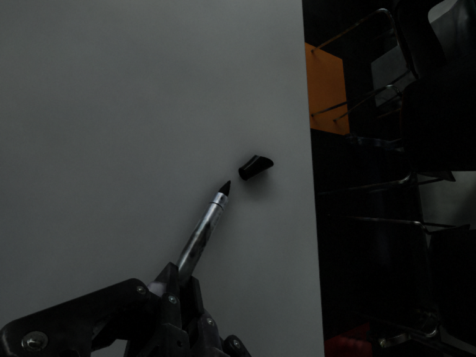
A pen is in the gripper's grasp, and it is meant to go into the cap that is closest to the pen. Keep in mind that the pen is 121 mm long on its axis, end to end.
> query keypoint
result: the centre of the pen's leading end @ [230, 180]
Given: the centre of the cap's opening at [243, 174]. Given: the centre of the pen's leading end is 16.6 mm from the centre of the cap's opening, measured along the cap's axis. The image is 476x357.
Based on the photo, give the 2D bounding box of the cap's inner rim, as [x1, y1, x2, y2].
[238, 168, 247, 180]
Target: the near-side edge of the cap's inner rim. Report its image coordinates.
[245, 172]
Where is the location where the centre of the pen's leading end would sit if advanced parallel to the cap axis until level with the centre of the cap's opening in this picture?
[242, 173]
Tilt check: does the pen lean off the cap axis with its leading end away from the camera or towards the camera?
Away
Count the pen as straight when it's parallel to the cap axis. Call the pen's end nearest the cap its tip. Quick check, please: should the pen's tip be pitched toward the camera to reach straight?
Yes
